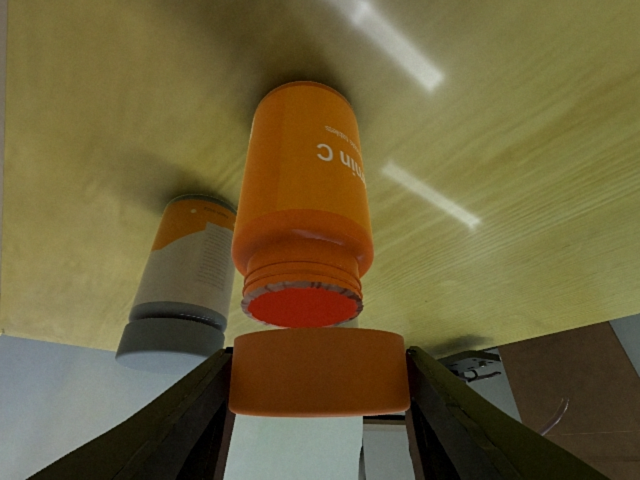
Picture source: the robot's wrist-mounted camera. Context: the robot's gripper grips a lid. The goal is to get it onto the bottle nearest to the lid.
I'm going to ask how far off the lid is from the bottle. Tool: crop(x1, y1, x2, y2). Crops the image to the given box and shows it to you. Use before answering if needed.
crop(110, 150, 440, 480)
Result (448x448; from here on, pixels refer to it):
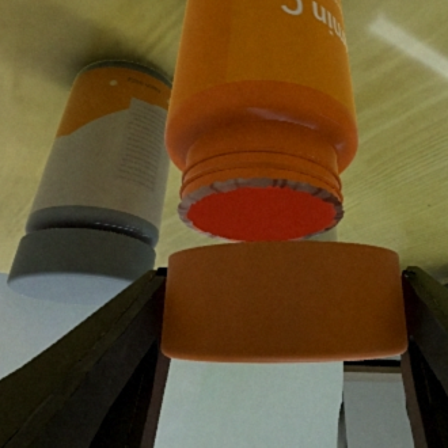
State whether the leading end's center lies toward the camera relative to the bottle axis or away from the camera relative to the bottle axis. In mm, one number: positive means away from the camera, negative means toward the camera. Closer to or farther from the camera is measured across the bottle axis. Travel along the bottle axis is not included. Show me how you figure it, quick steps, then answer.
Leading end at (283, 258), bottle at (261, 218)
Gap along the axis ≈ 10.7 mm
Pushed straight on, it lands at (283, 213)
Its miss has a component of 4.8 px toward the camera
Scale that way ≈ 1.58 px/mm
Offset = 4.8 / 1.58 = 3.0 mm
So: -3.0
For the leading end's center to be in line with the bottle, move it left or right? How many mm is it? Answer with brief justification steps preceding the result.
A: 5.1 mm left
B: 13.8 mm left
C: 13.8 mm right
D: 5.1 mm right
Leading end at (283, 258), bottle at (261, 218)
Gap along the axis ≈ 10.7 mm
Pushed straight on, it lands at (283, 213)
Its miss has a component of 21.3 px right
Scale that way ≈ 4.14 px/mm
Offset = 21.3 / 4.14 = 5.1 mm
So: A
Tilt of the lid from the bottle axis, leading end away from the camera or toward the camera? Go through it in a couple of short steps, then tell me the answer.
If it were straight, the lid would be seen about 73° from end-on
It's seen about 83° from end-on
Its tail end leans 83 - 73 = 10° away from the camera, so its leading end points toward the camera
So: Toward
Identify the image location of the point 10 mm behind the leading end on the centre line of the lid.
(284, 307)
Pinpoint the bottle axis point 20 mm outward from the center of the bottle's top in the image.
(260, 305)
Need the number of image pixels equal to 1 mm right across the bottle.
4.1
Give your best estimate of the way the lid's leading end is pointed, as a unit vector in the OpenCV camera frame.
[-0.01, -0.91, 0.42]
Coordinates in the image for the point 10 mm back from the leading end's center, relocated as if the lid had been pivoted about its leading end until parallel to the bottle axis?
(284, 306)
